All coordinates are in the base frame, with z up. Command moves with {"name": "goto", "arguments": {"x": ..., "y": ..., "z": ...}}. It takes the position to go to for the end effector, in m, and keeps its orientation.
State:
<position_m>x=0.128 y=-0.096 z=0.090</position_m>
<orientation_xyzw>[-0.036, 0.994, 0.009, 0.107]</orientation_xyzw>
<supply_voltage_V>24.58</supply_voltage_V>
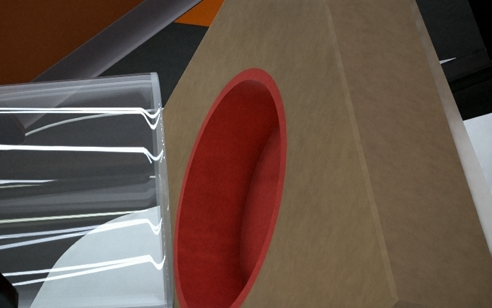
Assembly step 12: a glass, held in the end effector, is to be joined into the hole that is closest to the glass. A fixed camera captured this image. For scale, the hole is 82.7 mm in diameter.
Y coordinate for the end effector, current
-0.096 m

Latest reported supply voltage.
24.58 V
